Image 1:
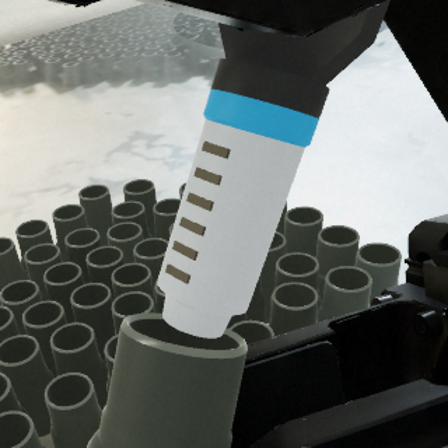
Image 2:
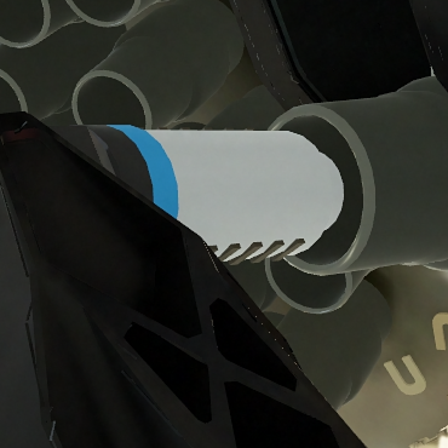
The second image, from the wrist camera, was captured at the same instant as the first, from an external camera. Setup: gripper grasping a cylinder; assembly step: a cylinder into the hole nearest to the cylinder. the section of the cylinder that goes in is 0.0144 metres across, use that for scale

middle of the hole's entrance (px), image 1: [184, 330]
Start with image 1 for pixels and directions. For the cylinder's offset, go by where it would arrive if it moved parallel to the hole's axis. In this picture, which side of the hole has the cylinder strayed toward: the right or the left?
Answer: It has strayed toward the right.
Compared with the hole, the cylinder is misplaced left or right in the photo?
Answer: Right
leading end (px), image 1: [192, 323]
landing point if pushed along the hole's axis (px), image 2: [322, 190]
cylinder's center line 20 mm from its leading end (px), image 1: [232, 201]
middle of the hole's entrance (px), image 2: [307, 190]
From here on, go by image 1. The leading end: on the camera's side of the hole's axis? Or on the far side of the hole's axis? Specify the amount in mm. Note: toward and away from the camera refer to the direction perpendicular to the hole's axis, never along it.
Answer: 2.4 mm to the camera's side
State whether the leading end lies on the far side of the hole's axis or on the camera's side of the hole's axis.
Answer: camera's side
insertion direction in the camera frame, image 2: [0.81, -0.05, 0.58]
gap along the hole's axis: 2.0 mm
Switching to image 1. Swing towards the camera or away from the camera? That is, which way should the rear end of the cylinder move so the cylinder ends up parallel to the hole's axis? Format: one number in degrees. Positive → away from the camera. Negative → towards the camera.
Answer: +6.3
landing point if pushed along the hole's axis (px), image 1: [190, 335]
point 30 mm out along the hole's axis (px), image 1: [219, 142]
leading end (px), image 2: [310, 191]
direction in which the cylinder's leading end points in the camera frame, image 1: [-0.26, 0.91, 0.33]
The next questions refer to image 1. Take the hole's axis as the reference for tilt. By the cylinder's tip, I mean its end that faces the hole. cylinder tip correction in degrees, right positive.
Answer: 6.9
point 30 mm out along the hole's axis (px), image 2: [104, 216]
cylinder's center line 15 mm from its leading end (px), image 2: [225, 195]
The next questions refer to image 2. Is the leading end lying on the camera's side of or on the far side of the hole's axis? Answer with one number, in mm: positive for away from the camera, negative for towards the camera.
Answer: -2.6
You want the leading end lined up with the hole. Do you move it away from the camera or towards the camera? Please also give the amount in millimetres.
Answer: 2.6 mm away
